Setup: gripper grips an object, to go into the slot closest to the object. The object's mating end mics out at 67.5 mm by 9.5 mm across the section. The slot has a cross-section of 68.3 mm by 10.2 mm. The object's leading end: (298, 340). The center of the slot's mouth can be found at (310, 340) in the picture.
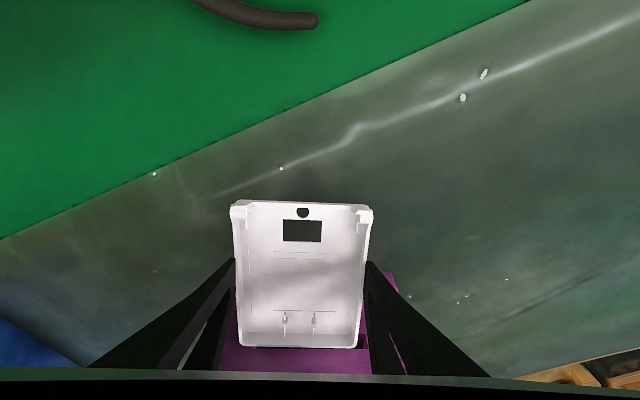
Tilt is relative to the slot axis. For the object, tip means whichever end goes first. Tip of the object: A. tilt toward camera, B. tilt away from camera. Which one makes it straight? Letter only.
B

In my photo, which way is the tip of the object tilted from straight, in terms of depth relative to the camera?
Toward the camera

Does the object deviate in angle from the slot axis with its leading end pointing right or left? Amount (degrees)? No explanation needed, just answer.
1° left

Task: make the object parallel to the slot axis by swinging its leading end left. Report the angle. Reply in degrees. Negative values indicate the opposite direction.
-1

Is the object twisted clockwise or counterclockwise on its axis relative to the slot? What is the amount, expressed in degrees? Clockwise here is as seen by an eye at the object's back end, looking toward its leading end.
0°

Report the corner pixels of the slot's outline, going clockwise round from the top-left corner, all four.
(254, 332), (365, 333), (368, 348), (251, 348)

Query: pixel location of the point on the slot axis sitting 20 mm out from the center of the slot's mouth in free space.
(310, 316)

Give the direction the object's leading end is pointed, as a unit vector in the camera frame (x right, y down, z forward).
[-0.05, 0.94, 0.35]

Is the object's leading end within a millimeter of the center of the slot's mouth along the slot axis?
yes

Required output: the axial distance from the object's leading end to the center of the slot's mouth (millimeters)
1

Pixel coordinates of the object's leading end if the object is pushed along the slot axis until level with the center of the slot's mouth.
(298, 342)
